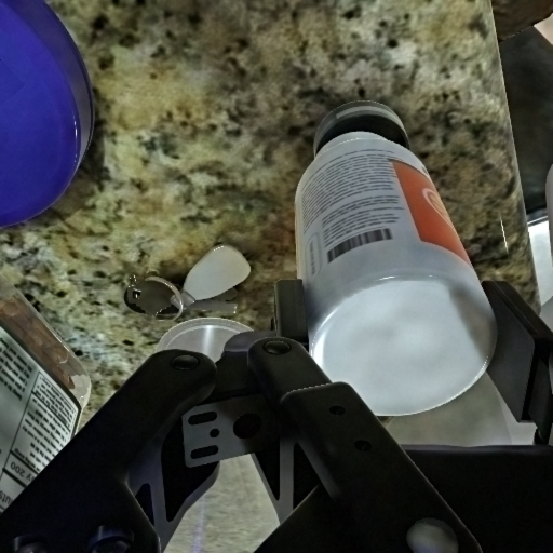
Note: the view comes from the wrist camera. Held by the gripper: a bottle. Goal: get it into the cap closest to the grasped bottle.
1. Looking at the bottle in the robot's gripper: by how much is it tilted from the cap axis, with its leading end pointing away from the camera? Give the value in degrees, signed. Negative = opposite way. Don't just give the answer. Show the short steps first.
If it were straight, the bottle would be seen about 33° from end-on
It's seen about 27° from end-on
Its tail end leans 33 - 27 = 6° nearer to the camera, so its leading end points further from the camera
Answer: +6

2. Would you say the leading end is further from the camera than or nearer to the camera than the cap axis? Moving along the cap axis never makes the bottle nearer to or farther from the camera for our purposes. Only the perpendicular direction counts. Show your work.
Leading end at (356, 175), cap at (362, 158)
Gap along the axis ≈ 16.3 mm
Pushed straight in, it lands at (352, 154)
Its miss has a component of 6.3 px nearer to the camera
Scale that way ≈ 2.06 px/mm
Offset = 6.3 / 2.06 = 3.1 mm
Answer: Nearer

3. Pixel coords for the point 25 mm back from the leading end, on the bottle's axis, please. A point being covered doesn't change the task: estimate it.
(363, 205)

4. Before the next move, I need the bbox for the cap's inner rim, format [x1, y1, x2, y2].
[318, 117, 406, 195]

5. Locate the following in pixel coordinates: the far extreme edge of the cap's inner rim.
(370, 194)

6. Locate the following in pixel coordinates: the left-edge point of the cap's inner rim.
(319, 169)

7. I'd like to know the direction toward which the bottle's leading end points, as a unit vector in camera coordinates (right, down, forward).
[0.00, -0.58, 0.82]
